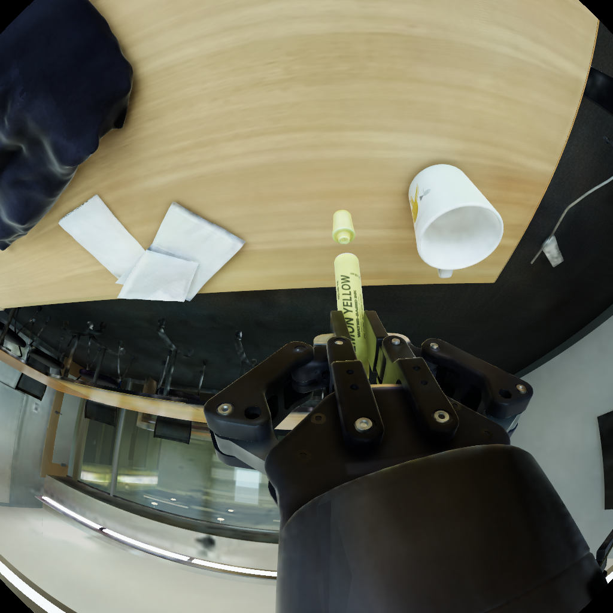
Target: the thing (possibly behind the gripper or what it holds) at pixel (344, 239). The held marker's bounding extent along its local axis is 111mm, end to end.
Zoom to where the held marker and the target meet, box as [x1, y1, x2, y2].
[300, 200, 400, 300]
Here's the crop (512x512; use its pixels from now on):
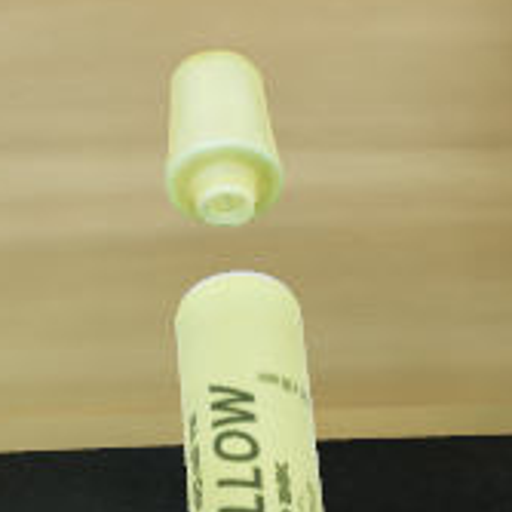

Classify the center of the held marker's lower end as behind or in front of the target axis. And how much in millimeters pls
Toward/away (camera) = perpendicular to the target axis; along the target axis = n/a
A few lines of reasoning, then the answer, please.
Leading end at (237,311), target at (225,201)
Gap along the axis ≈ 20.6 mm
Pushed straight on, it lands at (229,211)
Its miss has a component of 11.1 px away from the viewer
Scale that way ≈ 4.53 px/mm
Offset = 11.1 / 4.53 = 2.5 mm
Final answer: Behind, 2.5 mm

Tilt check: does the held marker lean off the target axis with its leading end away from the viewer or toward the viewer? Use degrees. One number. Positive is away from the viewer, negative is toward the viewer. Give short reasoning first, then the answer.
If it were straight, the held marker would be seen about 49° from end-on
It's seen about 48° from end-on
Its back end leans 49 - 48 = 1° toward the viewer, so its leading end points away from the viewer
Final answer: 1

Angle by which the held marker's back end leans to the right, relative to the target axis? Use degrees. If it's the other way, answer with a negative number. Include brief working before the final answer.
Leading end at (237,311)
30 mm back along its center line: (253,476)
If it were straight, that would be at (248,480)
The difference has a component of 5.2 px to the right
At about 7.43 px/mm, that's 5.2 / 7.43 = 0.7 mm
Its back end leans asin(0.7 / 30) = 1° that way, so its leading end points to the left
Final answer: 1
